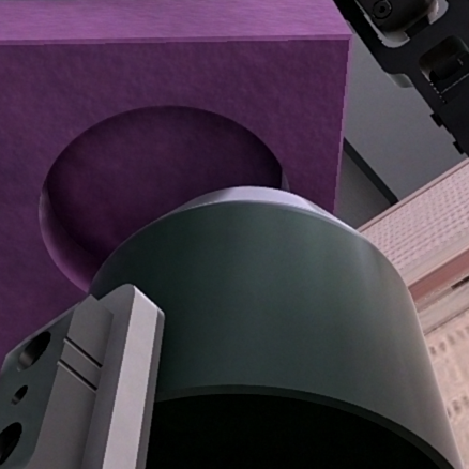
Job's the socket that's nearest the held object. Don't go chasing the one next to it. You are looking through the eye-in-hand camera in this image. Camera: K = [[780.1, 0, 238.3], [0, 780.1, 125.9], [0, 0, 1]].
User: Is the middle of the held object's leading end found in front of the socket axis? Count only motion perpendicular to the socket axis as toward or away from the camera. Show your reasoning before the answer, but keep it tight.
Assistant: Leading end at (250, 271), socket at (167, 217)
Gap along the axis ≈ 30.1 mm
Pushed straight in, it lands at (238, 201)
Its miss has a component of 8.4 px toward the viewer
Scale that way ≈ 3.02 px/mm
Offset = 8.4 / 3.02 = 2.8 mm
Final answer: yes

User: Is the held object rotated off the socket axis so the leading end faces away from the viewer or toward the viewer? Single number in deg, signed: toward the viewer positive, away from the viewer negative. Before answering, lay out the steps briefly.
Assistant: Leading end at (250, 271)
50 mm back along its center line: (245, 450)
If it were straight, that would be at (280, 444)
The difference has a component of 3.5 px away from the viewer
At about 3.69 px/mm, that's 3.5 / 3.69 = 0.9 mm
Its rear end leans asin(0.9 / 50) = 1° that way, so its leading end points toward the viewer
Final answer: +1

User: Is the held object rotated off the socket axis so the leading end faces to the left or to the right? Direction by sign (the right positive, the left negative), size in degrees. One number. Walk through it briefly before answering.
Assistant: Leading end at (250, 271)
50 mm back along its center line: (245, 450)
If it were straight, that would be at (280, 444)
The difference has a component of 35.3 px to the left
At about 5.43 px/mm, that's 35.3 / 5.43 = 6.5 mm
Its rear end leans asin(6.5 / 50) = 7° that way, so its leading end points to the right
Final answer: +7

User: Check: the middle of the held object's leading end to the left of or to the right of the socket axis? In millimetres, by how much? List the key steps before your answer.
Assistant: Leading end at (250, 271), socket at (167, 217)
Gap along the axis ≈ 30.1 mm
Pushed straight in, it lands at (238, 201)
Its miss has a component of 72.3 px to the right
Scale that way ≈ 3.66 px/mm
Offset = 72.3 / 3.66 = 19.8 mm
Final answer: right, 19.8 mm
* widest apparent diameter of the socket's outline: 252 px
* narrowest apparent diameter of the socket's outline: 207 px
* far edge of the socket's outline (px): (179, 312)
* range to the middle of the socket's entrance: 21.6 cm
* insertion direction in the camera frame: [-0.10, -0.47, 0.88]
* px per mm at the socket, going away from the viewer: 3.0
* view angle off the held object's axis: 40°
